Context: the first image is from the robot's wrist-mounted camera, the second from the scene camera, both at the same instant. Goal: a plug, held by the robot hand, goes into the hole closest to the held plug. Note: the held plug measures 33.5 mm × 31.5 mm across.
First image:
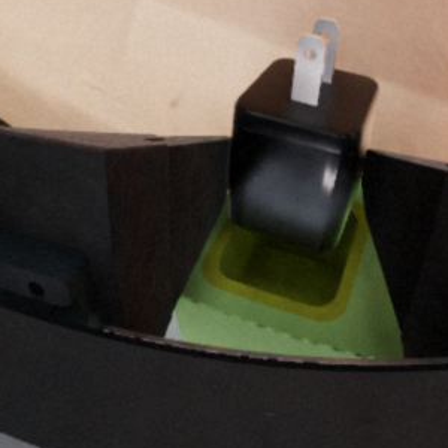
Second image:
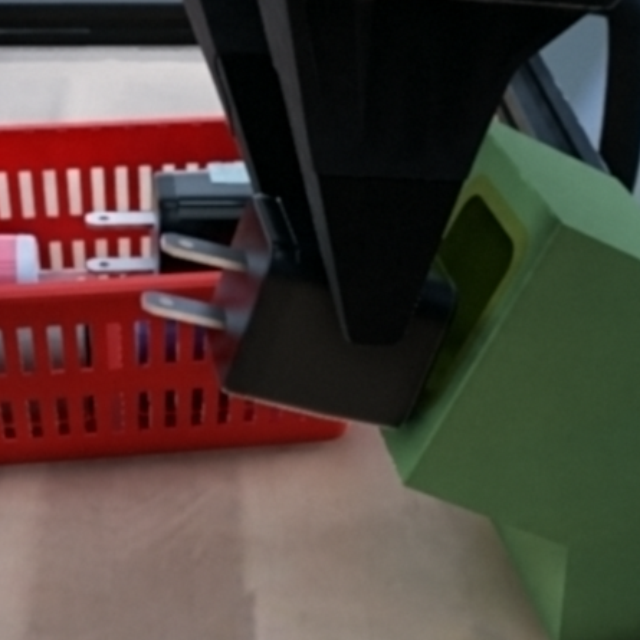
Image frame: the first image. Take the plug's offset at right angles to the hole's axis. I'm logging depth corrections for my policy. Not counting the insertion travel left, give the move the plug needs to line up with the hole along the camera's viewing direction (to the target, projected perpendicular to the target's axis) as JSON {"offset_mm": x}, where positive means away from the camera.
{"offset_mm": -10.7}
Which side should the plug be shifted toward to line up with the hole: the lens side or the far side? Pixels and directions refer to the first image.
the lens side
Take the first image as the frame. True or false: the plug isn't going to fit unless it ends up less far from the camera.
True
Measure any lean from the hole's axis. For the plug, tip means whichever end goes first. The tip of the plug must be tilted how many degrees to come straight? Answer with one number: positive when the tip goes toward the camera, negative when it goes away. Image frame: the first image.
-9°
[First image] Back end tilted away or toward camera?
away
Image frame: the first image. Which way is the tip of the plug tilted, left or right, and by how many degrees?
Left, 2 degrees
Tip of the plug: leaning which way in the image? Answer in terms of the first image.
Left
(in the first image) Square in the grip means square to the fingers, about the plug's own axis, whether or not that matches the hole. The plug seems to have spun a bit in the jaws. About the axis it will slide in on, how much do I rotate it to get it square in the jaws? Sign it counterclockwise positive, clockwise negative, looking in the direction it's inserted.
16°
